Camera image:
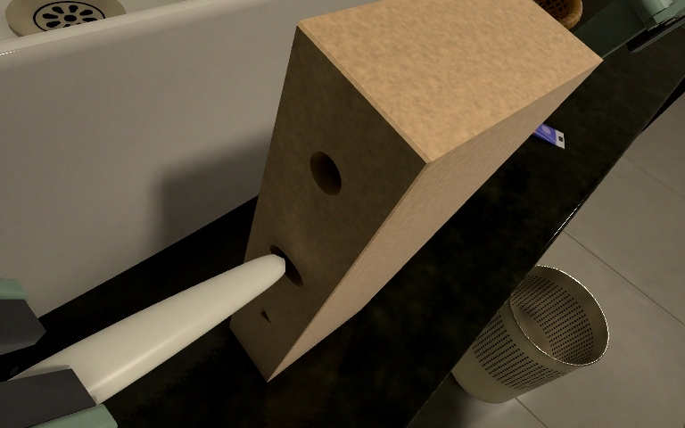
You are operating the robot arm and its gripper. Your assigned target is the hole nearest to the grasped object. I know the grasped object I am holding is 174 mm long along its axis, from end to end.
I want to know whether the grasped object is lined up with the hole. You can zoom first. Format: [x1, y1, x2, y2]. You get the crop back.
[120, 158, 390, 428]
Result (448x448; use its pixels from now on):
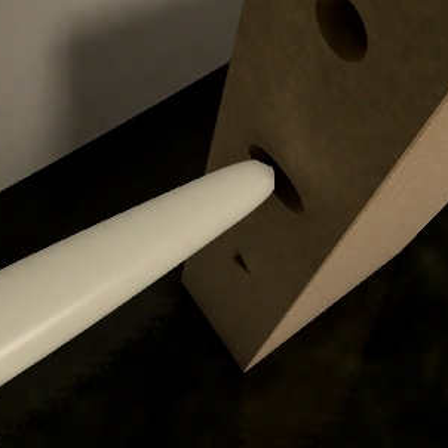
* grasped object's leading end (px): [271, 169]
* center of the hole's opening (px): [275, 178]
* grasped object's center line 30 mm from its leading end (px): [77, 280]
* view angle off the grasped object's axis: 64.4°
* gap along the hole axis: 2.0 mm
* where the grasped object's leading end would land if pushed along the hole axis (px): [282, 163]
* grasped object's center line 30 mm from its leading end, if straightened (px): [78, 287]
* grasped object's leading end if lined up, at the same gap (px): [265, 185]
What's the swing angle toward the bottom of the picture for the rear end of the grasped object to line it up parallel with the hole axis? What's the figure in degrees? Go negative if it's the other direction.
1.3
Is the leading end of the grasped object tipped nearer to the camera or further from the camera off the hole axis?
further
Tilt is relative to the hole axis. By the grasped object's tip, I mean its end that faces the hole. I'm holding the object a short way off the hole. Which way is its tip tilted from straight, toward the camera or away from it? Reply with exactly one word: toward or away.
away
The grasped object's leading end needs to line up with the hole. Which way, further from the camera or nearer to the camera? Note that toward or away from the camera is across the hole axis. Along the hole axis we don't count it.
further
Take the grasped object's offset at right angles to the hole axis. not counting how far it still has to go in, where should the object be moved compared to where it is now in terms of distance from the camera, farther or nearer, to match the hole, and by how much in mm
farther, 5.5 mm
